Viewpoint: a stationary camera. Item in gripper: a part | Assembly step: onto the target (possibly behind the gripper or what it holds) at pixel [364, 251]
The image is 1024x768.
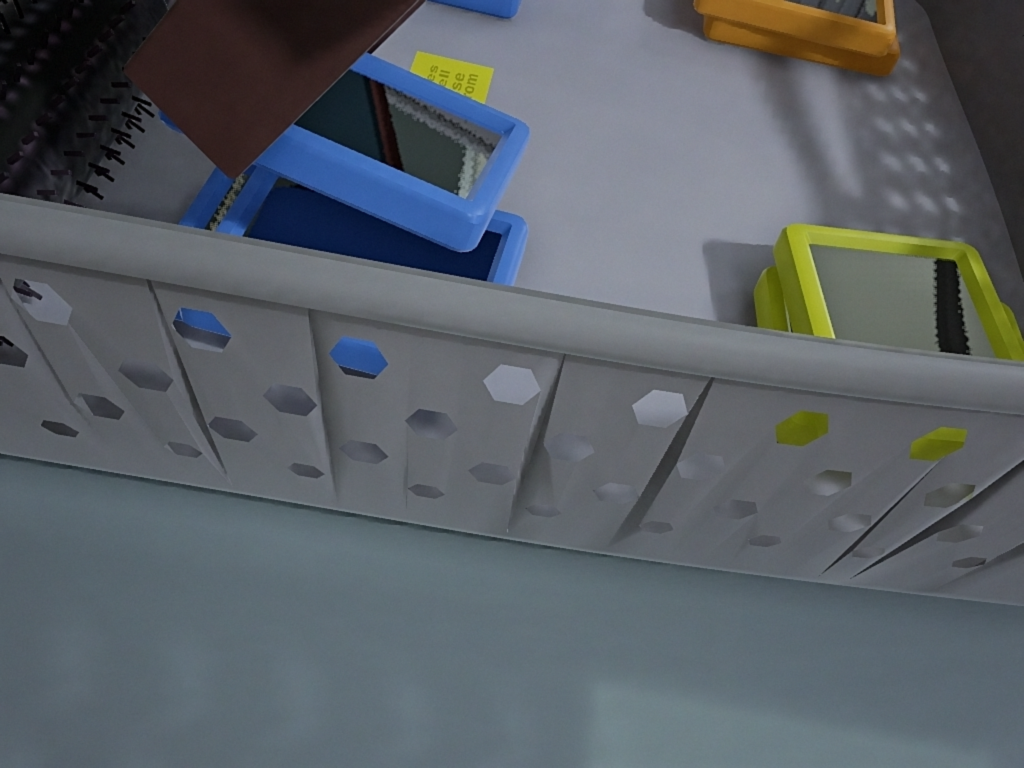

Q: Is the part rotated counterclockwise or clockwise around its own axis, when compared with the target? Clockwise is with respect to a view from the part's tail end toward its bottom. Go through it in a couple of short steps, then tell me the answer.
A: Across its bottom, its midline runs from [212, 79] to [499, 204]
Matched to the target, that would run from [210, 80] to [500, 202]
So it's rolled about 2° clockwise
Final answer: Clockwise
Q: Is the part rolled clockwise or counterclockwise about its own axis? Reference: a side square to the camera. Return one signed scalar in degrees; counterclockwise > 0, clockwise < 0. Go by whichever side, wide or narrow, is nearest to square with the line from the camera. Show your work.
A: Across its bottom, its midline runs from [212, 79] to [499, 204]
Square to the camera, that would run from [200, 91] to [502, 189]
So it's rolled about 13° clockwise
Final answer: -13
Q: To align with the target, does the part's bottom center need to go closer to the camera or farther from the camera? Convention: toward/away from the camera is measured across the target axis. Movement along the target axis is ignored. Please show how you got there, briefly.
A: Bottom at [356, 142], target at [364, 251]
Gap along the axis ≈ 15.3 mm
Pushed straight on, it lands at [355, 211]
Its miss has a component of 39.9 px farther from the camera
Scale that way ≈ 3.77 px/mm
Offset = 39.9 / 3.77 = 10.6 mm
Final answer: Closer
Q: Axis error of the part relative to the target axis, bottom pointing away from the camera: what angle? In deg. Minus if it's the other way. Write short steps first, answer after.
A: Bottom at [356, 142]
10 mm back along its center line: [371, 88]
If it were straight, that would be at [357, 91]
The difference has a component of 5.6 px farther from the camera
At about 3.57 px/mm, that's 5.6 / 3.57 = 1.6 mm
Its tail end leans asin(1.6 / 10) = 9° that way, so its bottom points closer to the camera
Final answer: -9
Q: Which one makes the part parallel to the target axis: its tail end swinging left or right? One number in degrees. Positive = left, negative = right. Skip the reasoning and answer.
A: 13
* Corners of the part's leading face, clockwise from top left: [149, 122], [262, 44], [522, 158], [470, 260]
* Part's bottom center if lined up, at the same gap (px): [366, 182]
